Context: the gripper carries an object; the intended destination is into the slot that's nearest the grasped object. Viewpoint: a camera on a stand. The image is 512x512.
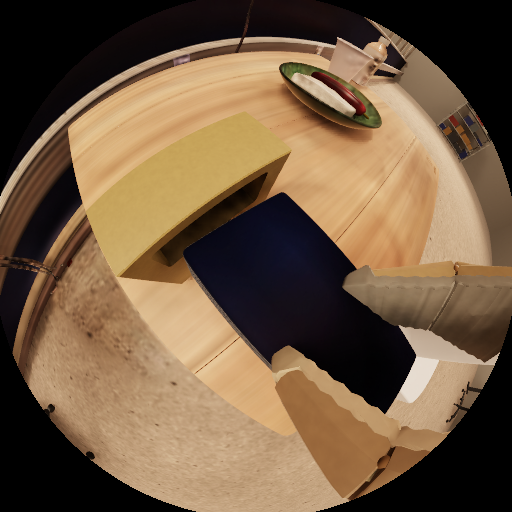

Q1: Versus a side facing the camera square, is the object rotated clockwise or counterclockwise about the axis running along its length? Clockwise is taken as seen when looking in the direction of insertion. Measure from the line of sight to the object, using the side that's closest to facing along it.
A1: clockwise
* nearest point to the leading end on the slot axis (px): (224, 233)
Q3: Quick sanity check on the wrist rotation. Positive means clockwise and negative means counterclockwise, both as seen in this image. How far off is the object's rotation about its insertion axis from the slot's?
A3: 9°
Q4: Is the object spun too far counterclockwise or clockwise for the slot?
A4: Clockwise
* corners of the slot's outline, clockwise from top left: (148, 258), (269, 170), (256, 200), (170, 267)
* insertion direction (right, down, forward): [-0.65, -0.76, 0.00]
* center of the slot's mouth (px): (213, 221)
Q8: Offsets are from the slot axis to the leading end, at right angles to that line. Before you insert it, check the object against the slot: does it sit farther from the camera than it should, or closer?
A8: Farther
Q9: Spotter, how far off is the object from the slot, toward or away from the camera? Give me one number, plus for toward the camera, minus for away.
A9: -9.3 mm
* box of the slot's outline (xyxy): [148, 170, 269, 267]
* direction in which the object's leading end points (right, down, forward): [-0.65, -0.74, 0.18]
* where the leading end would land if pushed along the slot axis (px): (225, 218)
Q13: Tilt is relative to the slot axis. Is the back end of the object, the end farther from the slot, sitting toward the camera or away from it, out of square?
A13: Toward the camera
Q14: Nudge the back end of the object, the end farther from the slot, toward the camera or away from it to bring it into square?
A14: Away from it
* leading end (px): (235, 229)
